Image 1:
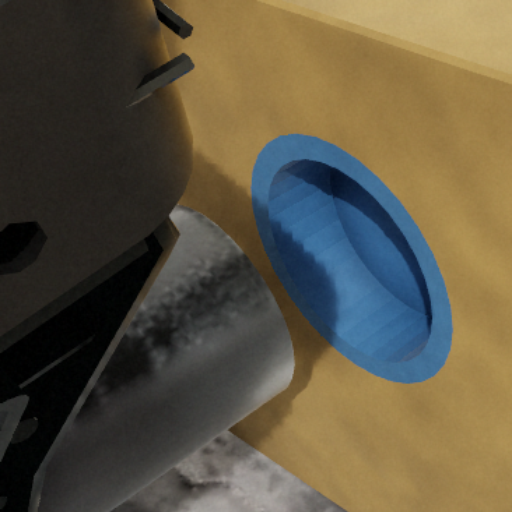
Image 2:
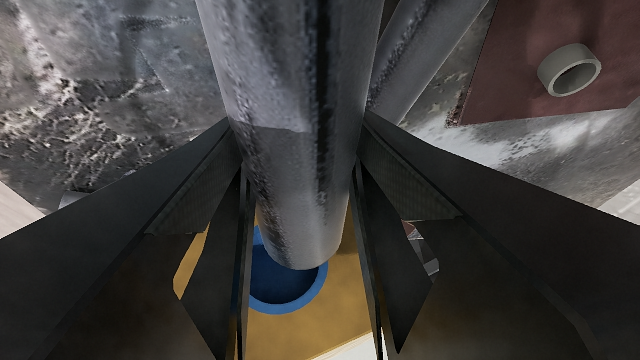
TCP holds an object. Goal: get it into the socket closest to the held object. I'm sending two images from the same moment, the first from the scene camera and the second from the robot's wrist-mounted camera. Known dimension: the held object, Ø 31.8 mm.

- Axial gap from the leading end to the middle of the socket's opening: 14.0 mm
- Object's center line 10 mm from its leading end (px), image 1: (163, 335)
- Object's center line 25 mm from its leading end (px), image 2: (300, 199)
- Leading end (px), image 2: (302, 231)
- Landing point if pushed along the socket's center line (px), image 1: (294, 256)
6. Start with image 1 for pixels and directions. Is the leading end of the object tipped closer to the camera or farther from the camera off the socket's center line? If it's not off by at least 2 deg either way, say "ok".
ok
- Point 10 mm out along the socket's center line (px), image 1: (294, 299)
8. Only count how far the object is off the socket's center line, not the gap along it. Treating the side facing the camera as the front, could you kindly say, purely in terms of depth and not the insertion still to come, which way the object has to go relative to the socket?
Toward the front
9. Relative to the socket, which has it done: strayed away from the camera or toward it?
away
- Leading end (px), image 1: (221, 300)
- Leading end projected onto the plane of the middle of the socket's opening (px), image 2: (303, 245)
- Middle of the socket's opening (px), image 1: (346, 265)
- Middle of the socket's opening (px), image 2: (279, 262)
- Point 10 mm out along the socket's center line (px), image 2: (276, 253)
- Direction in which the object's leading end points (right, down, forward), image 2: [-0.02, 0.56, 0.83]
